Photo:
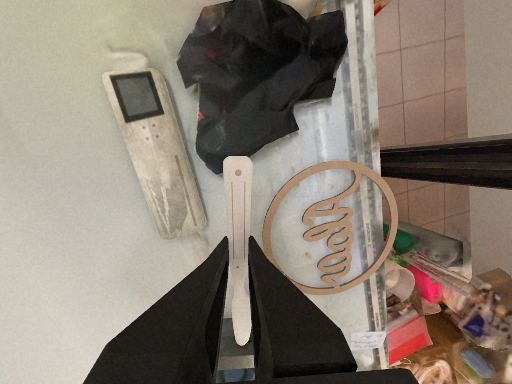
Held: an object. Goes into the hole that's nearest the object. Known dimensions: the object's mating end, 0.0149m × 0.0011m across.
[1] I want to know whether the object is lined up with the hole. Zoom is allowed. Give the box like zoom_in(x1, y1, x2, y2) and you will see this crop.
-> zoom_in(200, 280, 300, 380)
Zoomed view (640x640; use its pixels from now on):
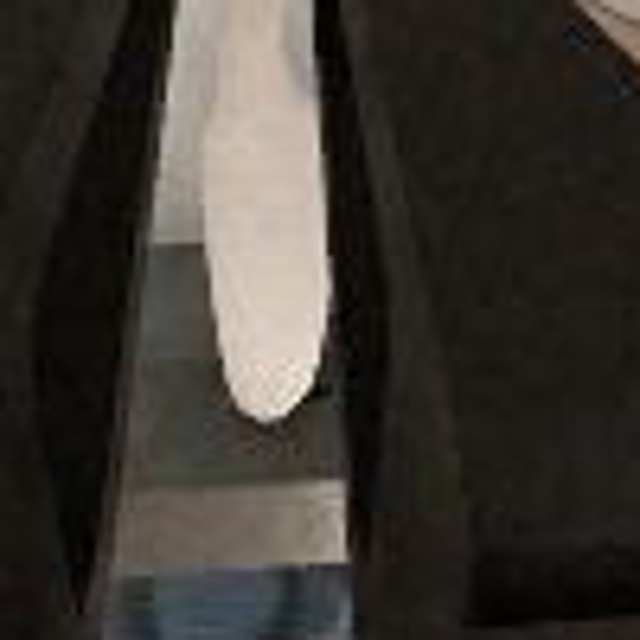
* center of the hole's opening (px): [282, 393]
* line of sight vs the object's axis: 22 deg
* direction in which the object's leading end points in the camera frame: [-0.03, 0.91, 0.40]
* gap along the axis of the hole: 2 mm
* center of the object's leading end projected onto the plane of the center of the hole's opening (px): [272, 421]

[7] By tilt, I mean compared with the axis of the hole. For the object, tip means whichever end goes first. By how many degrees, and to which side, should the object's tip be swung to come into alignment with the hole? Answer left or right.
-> 3 degrees, left

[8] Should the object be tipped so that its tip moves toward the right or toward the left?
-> Its tip should move toward the left.

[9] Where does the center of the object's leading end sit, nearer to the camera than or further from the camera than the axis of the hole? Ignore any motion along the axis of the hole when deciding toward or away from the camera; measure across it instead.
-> nearer

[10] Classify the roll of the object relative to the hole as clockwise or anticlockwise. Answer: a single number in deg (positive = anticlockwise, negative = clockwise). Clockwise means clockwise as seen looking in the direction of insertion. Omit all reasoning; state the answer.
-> 6

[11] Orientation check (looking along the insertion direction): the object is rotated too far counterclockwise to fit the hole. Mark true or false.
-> True
